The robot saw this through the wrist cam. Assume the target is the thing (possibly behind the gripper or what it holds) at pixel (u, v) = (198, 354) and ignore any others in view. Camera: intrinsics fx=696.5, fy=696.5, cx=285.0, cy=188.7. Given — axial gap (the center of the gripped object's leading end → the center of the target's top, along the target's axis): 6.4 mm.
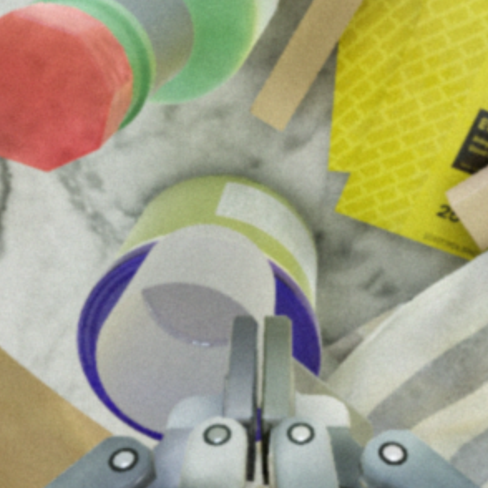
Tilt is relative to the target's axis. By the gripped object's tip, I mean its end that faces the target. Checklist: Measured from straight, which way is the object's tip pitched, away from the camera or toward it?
The tip is pitched 5° away from the camera.

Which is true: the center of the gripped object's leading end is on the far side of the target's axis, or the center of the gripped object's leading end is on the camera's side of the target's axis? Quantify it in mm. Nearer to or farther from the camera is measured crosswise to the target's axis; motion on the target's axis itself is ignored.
Camera's side, 32.2 mm

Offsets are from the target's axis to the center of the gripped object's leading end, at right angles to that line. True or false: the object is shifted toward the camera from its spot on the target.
True
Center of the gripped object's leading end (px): [208, 285]
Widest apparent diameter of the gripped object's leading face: 133 px
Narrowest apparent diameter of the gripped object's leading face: 120 px
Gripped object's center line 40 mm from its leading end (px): [188, 347]
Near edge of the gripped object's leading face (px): [225, 225]
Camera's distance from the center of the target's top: 25.4 cm
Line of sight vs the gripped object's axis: 26°
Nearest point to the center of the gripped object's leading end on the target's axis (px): [194, 365]
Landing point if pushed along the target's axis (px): [211, 275]
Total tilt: 5°
